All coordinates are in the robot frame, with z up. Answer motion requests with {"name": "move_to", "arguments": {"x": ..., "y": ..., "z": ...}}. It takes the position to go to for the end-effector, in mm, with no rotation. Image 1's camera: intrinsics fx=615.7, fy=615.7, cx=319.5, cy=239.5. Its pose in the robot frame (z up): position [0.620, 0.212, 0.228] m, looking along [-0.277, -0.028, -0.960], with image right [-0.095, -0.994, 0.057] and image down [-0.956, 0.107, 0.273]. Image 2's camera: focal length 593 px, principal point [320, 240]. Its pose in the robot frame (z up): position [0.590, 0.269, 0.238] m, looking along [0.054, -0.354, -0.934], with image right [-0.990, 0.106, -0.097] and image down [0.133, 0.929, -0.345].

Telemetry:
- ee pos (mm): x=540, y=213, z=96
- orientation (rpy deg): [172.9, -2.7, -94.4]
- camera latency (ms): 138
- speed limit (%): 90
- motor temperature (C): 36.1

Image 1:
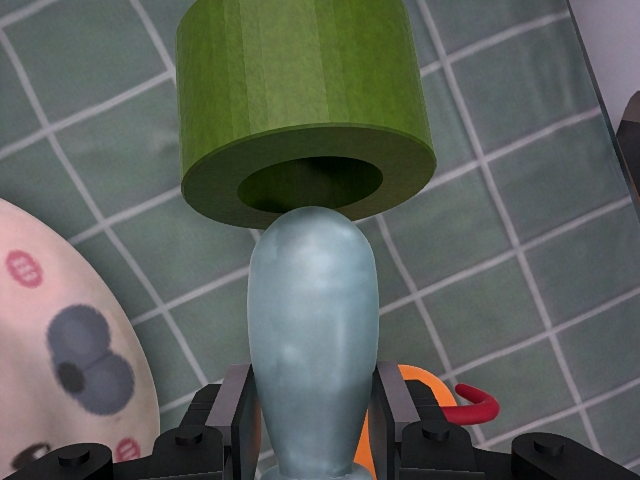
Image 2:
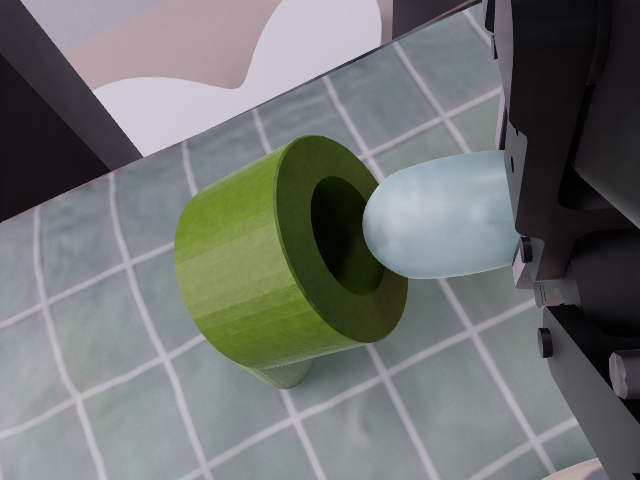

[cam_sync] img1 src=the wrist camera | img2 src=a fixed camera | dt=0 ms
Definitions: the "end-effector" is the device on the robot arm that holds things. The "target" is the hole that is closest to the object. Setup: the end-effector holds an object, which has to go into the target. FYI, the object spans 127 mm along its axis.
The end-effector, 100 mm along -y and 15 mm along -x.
{"name": "move_to", "arguments": {"x": 525, "y": 113, "z": 96}}
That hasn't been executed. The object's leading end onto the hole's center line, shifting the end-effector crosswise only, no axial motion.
{"name": "move_to", "arguments": {"x": 541, "y": 213, "z": 98}}
